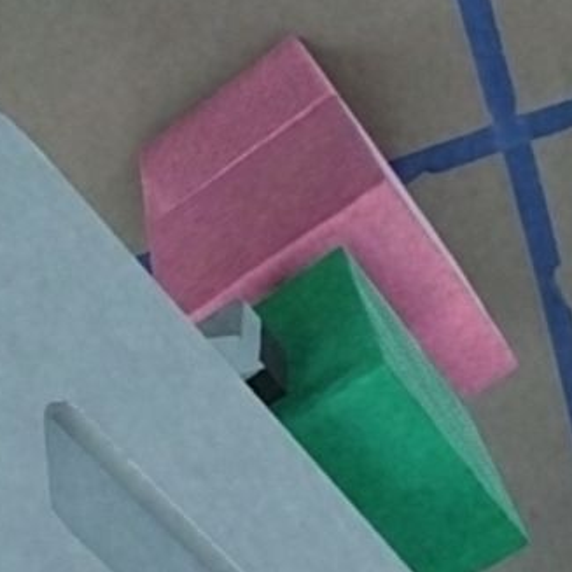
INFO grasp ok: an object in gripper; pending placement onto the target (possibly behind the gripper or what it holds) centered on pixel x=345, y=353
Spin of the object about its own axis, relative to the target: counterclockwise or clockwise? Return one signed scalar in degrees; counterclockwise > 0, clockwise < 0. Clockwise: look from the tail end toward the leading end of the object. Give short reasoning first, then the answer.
Across its leading end, its midline runs from x=209, y=462 to x=407, y=327
Matched to the target, that would run from x=207, y=461 to x=408, y=329
So it's rolled about 1° counterclockwise
So: 1
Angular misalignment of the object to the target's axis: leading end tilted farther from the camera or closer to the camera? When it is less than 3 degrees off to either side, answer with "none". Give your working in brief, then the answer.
If it were straight, the object would be seen about 34° from end-on
It's seen about 29° from end-on
Its tail end leans 34 - 29 = 5° closer to the camera, so its leading end points farther from the camera
So: Farther
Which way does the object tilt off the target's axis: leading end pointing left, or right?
Right
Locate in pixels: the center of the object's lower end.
x=305, y=396
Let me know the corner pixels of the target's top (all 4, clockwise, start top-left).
x=154, y=340, x=390, y=177, x=521, y=367, x=308, y=503
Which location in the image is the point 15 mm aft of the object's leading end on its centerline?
x=311, y=433
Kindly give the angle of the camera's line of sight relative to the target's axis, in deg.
33
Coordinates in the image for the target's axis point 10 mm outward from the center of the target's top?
x=354, y=377
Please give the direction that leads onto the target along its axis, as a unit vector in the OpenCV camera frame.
[-0.16, -0.59, 0.79]
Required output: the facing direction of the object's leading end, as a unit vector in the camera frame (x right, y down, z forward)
[-0.09, -0.53, 0.84]
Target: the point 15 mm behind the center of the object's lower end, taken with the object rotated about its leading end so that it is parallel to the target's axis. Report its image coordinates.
x=317, y=437
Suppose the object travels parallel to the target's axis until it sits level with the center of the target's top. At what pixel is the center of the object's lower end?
x=297, y=367
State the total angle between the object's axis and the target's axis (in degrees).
6
